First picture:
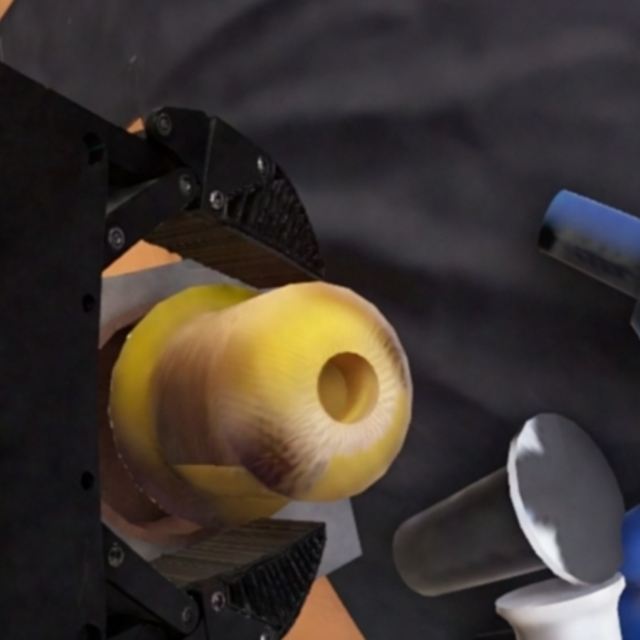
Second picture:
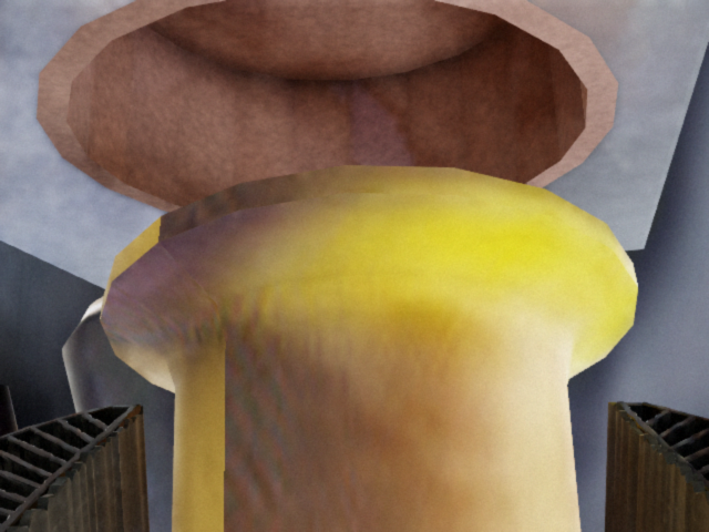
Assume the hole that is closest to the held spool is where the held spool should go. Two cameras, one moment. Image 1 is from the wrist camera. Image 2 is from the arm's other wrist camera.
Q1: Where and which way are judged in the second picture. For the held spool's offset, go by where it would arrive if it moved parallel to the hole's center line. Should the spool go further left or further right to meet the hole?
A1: left
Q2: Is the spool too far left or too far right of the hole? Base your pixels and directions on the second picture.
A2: right
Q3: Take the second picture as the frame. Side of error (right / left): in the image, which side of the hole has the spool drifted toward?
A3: Right
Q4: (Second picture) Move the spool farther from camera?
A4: No
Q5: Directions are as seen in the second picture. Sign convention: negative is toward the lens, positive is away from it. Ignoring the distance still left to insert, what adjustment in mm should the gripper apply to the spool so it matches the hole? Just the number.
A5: -4.5
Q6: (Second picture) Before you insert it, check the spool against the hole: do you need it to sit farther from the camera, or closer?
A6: Closer
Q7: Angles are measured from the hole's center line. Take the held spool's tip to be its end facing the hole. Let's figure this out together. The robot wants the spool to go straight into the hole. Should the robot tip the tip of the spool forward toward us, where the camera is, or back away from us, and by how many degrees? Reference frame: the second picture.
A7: Forward toward us, 13 degrees.
